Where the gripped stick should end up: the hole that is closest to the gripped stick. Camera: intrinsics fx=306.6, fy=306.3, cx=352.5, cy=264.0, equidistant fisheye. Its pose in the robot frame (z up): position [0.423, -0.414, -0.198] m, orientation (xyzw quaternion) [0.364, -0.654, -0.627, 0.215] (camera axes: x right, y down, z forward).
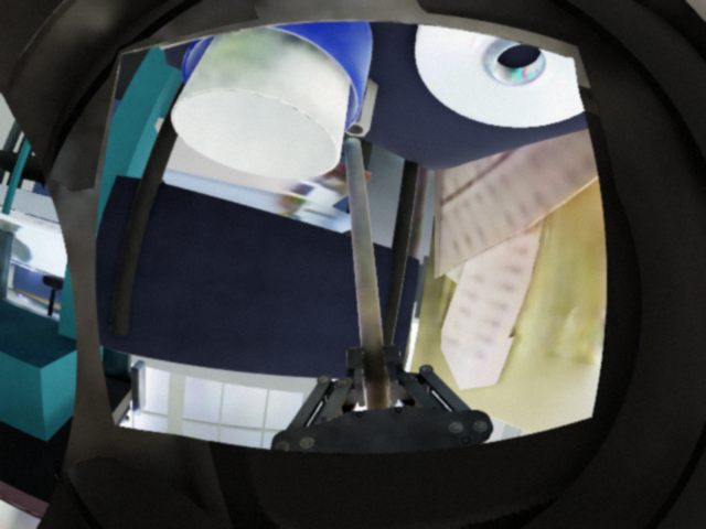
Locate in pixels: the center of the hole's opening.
(354, 129)

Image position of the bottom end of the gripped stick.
(352, 143)

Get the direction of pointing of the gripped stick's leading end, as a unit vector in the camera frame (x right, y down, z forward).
[-0.08, -0.93, 0.35]

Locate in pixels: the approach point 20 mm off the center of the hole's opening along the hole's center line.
(350, 150)

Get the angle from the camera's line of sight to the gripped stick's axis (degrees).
47

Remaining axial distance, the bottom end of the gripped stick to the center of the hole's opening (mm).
12.7 mm

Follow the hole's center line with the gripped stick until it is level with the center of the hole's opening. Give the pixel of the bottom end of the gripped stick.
(354, 129)

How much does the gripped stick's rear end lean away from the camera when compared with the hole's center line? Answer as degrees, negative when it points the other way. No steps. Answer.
-15

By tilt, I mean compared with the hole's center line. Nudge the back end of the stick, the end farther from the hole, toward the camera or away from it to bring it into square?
Away from it

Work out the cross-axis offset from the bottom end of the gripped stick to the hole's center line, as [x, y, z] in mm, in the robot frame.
[0.6, -0.2, 0.0]

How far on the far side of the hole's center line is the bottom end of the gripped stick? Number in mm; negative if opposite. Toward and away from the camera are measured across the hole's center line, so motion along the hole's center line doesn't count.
+0.5

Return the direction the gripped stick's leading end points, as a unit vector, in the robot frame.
[-0.02, 0.34, -0.94]

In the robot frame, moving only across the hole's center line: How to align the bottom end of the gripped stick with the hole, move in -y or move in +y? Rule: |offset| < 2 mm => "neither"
neither

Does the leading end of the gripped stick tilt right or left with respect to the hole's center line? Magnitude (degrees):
13° left
